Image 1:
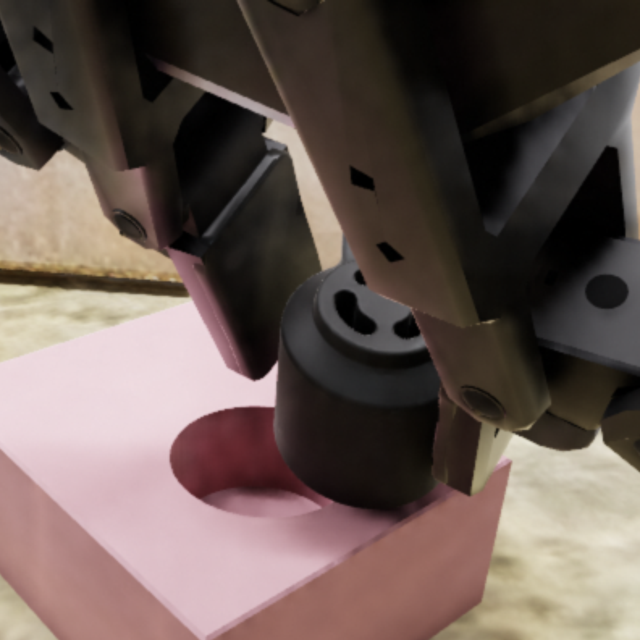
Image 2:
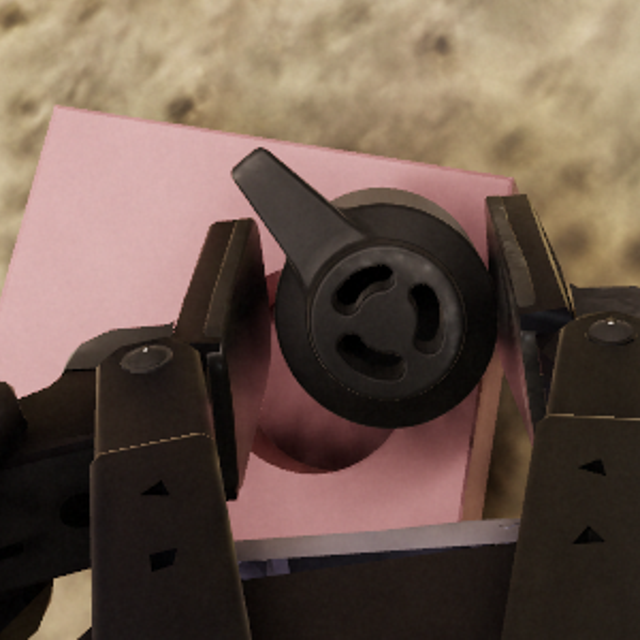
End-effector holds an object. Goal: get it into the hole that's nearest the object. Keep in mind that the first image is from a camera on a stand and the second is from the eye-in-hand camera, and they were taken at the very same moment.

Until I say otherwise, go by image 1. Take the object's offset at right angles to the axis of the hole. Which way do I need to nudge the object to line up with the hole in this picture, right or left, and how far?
Left, 16.7 mm

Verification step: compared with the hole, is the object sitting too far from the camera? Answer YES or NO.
YES

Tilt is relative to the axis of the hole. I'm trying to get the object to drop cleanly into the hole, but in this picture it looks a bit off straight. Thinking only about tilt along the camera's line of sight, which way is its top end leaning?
Toward the camera

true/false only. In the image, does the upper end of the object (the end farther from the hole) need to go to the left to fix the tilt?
true

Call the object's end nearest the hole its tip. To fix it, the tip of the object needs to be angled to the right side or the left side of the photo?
It needs to be angled to the right side.
